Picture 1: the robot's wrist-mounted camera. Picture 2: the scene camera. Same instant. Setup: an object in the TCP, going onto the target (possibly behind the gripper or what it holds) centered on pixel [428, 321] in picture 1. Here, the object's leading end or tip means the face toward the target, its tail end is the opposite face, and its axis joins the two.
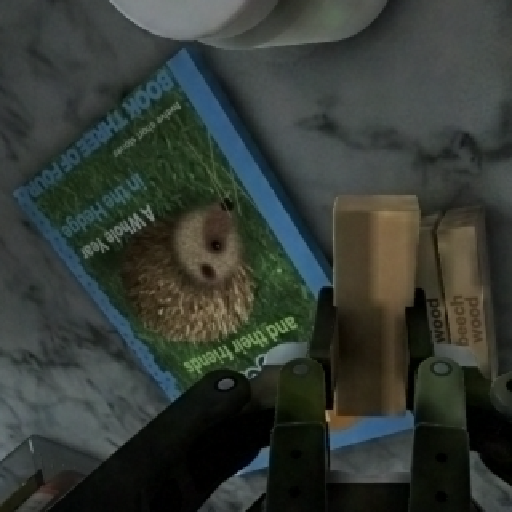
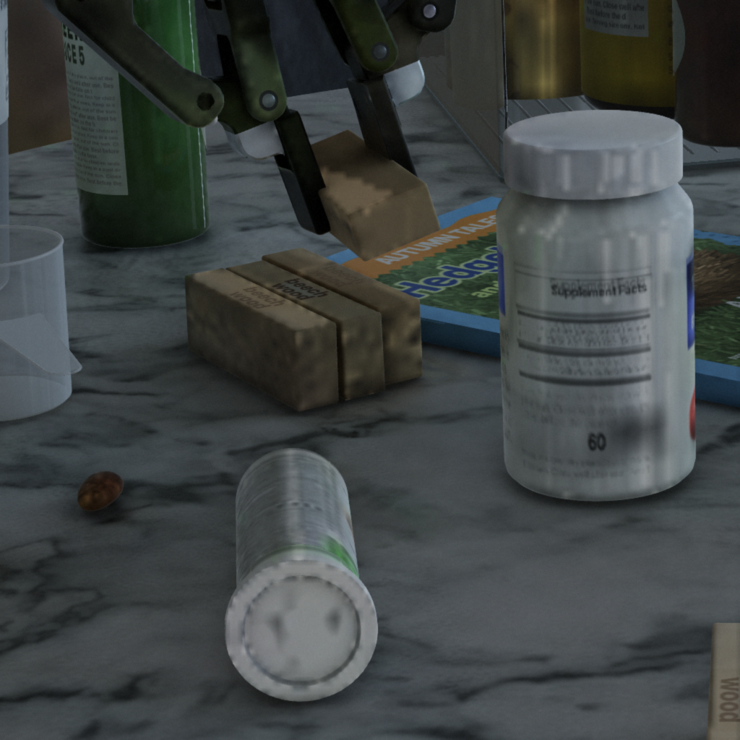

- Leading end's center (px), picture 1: (373, 302)
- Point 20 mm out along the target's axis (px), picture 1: (418, 348)
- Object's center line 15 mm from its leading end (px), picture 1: (373, 324)
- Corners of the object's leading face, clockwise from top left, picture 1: (335, 193), (416, 195), (404, 391), (337, 389)
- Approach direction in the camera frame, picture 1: [0.30, -0.45, 0.84]
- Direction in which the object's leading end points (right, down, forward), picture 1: [0.04, -0.47, 0.88]
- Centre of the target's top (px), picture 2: (300, 289)
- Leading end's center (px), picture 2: (364, 216)
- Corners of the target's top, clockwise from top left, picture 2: (223, 267), (263, 259), (382, 311), (339, 321)
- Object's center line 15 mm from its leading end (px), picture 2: (349, 171)
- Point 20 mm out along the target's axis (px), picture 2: (296, 226)
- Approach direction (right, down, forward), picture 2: [0.05, 0.95, 0.32]
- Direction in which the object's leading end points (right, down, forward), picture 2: [0.29, 0.88, 0.38]
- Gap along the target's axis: 0.0259 m
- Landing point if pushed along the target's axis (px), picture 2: (368, 298)
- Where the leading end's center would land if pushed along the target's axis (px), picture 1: (390, 271)

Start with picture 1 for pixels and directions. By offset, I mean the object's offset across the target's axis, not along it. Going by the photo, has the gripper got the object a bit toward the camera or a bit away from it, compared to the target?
A bit toward the camera, 13.5 mm.

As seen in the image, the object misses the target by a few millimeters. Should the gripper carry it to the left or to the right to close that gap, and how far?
To the right, 21.3 mm

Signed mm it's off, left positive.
21.3 mm

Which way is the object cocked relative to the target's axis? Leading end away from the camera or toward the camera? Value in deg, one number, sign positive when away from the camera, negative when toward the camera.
5

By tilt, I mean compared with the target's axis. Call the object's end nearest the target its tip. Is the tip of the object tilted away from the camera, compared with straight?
Yes

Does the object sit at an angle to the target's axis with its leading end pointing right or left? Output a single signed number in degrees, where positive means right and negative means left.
-14

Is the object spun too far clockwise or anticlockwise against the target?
clockwise

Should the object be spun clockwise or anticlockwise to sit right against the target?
anticlockwise

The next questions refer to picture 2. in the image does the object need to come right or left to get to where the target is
left

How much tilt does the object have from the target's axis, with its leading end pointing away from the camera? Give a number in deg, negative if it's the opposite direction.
5

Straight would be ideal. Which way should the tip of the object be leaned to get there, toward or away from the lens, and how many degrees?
Toward the lens, 5°
